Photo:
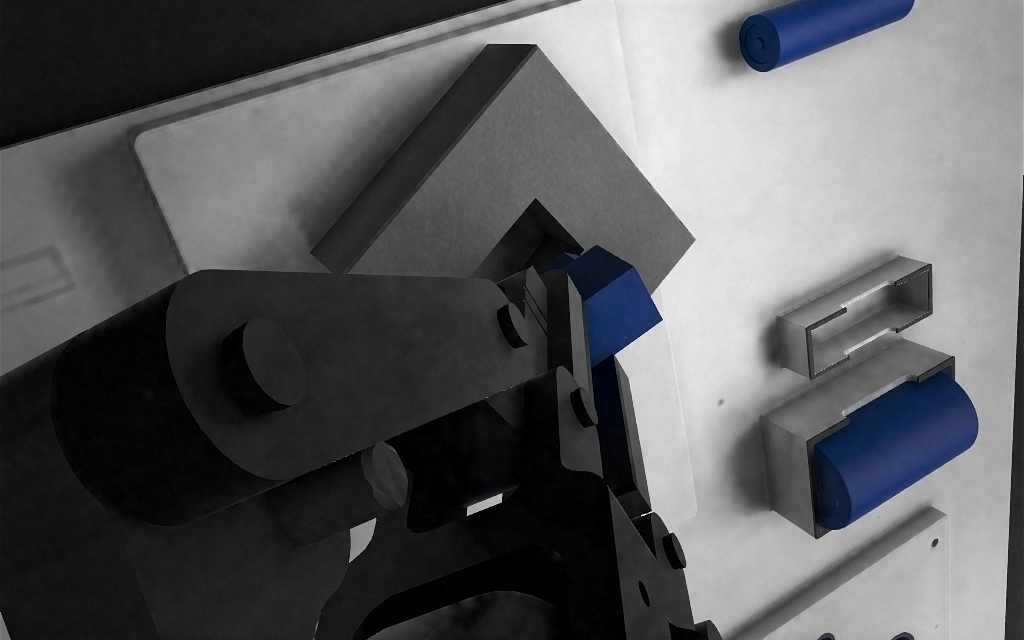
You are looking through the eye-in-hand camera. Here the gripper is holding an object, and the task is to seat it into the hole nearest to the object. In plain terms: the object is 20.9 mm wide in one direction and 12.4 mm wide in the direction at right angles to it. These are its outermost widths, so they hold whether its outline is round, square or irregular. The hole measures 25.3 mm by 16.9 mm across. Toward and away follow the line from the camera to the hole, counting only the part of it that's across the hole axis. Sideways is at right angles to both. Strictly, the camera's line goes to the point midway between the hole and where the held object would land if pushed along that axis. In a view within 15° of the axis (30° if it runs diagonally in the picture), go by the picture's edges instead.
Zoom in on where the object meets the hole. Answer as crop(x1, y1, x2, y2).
crop(400, 150, 680, 430)
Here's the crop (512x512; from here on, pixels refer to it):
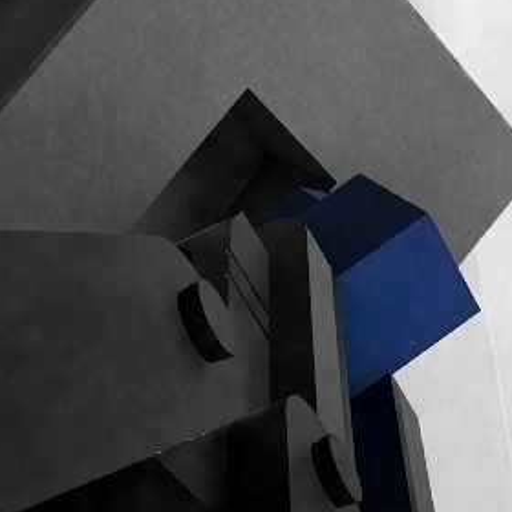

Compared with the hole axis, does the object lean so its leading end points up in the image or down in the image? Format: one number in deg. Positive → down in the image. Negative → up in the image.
-5

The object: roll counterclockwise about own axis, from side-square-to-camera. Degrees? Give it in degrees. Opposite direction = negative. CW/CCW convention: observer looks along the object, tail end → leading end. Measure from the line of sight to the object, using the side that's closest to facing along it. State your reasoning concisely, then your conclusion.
Across its leading end, its midline runs from (211,290) to (331,205)
Square to the camera, that would run from (225,305) to (317,189)
So it's rolled about 18° clockwise
Answer: -18

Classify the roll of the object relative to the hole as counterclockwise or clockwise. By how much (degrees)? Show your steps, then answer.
Across its leading end, its midline runs from (211,290) to (331,205)
Matched to the hole, that would run from (221,302) to (321,193)
So it's rolled about 14° clockwise
Answer: clockwise, 14°

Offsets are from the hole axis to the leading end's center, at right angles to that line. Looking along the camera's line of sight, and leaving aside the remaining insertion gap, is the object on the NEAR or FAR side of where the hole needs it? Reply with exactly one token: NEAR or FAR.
FAR

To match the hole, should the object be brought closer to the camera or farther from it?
Closer

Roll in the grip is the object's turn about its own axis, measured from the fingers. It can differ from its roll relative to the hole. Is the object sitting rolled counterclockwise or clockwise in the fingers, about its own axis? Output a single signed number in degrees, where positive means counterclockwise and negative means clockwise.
0

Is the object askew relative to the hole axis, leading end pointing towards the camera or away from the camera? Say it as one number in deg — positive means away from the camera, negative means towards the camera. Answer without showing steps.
+7

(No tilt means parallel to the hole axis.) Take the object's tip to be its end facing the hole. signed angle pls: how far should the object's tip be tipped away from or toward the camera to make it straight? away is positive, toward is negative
-7°

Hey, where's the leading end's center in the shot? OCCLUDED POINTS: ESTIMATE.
(271,247)

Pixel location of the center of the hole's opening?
(222,222)

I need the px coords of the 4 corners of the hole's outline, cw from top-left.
(247,87), (337,182), (197,352), (98,266)

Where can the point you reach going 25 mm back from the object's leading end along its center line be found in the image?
(364,321)

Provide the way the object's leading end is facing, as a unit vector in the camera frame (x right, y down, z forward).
[-0.32, -0.32, 0.89]

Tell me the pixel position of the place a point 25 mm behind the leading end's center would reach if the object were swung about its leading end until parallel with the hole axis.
(397,313)
